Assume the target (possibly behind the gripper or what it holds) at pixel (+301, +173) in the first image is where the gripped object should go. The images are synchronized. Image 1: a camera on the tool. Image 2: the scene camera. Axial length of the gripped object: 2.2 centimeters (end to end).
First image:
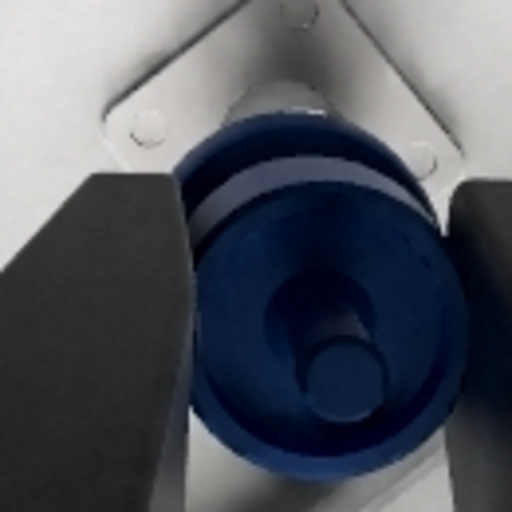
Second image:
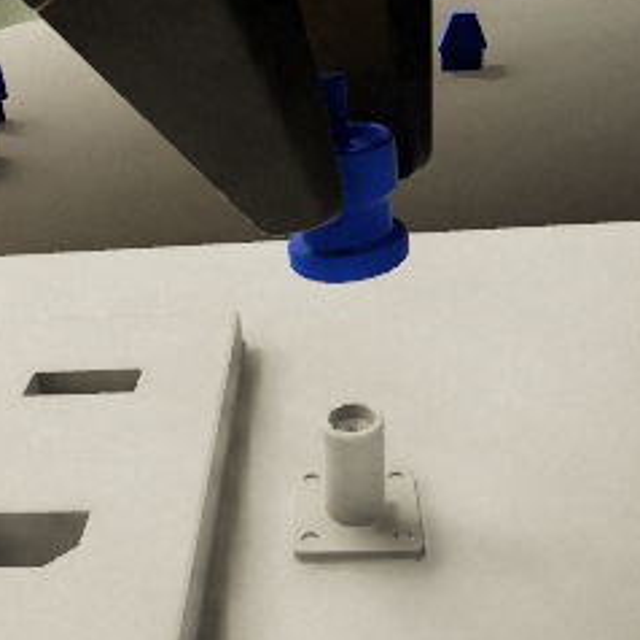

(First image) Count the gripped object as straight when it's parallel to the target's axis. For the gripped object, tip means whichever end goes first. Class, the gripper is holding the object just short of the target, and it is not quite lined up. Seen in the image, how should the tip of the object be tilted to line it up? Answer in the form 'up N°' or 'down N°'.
down 4.3°
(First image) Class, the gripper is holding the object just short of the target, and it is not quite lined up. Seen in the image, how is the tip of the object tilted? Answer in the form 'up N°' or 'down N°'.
up 4.3°
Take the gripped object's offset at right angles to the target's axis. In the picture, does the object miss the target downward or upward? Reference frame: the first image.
It misses downward in the picture.
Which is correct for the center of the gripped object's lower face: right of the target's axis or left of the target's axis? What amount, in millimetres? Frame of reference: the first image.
left, 2.3 mm
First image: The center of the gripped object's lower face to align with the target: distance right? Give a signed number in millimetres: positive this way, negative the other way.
2.3
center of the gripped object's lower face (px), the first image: (289, 253)
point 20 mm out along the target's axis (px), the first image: (332, 223)
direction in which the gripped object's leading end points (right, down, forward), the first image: [0.04, -0.11, 0.99]
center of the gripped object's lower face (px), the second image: (349, 259)
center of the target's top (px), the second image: (352, 418)
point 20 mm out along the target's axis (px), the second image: (346, 281)
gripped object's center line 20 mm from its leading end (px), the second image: (329, 94)
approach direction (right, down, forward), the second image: [0.09, 0.88, 0.47]
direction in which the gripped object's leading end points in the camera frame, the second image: [0.17, 0.88, 0.44]
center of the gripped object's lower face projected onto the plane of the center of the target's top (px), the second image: (354, 406)
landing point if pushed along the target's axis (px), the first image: (262, 195)
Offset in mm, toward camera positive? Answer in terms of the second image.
-2.6 mm
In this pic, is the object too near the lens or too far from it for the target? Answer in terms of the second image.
Too far
